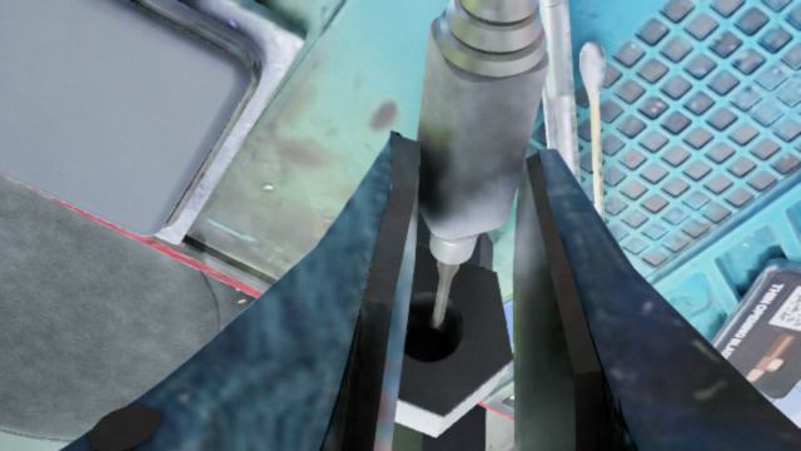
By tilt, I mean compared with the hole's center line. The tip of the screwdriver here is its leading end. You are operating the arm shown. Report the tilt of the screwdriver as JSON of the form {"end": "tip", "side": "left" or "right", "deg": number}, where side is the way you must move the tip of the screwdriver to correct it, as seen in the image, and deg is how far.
{"end": "tip", "side": "right", "deg": 4}

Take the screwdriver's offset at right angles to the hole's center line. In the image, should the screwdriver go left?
Yes

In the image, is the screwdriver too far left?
No

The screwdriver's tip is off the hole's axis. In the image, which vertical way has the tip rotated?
Down

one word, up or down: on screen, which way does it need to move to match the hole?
up

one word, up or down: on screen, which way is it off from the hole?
down
